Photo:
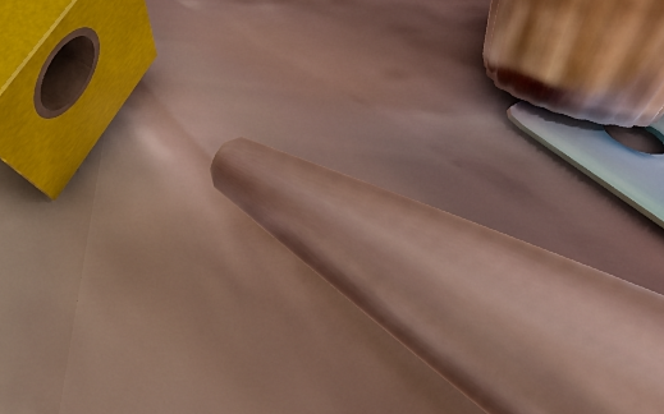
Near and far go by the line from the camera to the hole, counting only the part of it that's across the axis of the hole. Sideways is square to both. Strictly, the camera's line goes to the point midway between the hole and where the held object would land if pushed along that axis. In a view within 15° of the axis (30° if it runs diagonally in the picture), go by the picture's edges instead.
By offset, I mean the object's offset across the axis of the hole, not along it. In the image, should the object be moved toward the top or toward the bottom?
Bottom

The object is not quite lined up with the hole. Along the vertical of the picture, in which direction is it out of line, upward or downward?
Upward

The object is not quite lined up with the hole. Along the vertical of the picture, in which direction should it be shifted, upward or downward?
Downward

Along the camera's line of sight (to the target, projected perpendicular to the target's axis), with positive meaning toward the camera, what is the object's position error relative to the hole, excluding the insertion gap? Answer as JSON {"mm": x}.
{"mm": 1.6}

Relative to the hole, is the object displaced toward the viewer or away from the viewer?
Toward the viewer

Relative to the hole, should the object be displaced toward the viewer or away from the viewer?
Away from the viewer
